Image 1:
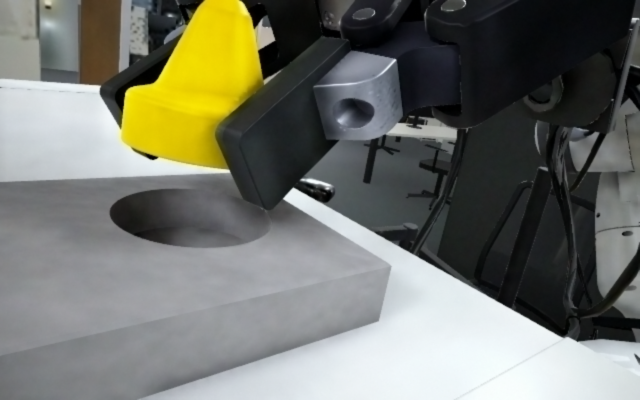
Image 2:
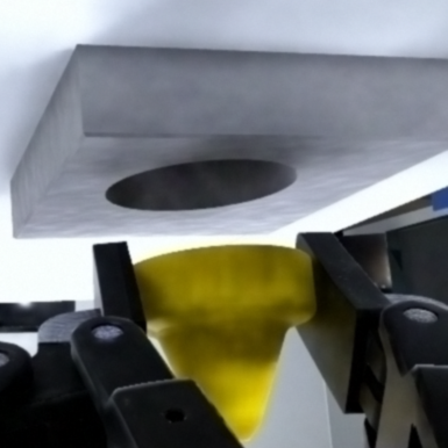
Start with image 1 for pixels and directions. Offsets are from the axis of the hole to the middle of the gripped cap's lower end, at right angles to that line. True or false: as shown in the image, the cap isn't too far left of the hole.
True

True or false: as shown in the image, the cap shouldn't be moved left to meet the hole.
False

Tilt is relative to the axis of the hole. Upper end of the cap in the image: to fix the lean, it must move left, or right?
left

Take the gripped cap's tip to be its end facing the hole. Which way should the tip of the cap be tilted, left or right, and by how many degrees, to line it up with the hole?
Right, 3 degrees

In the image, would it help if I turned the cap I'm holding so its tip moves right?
Yes

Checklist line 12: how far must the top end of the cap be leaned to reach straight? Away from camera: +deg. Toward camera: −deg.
-4°

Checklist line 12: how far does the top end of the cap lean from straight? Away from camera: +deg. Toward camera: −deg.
4°

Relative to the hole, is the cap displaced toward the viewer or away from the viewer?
Toward the viewer

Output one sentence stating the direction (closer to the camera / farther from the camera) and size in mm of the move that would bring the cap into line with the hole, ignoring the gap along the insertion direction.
Move it 1.3 mm farther from the camera.

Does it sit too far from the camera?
No.
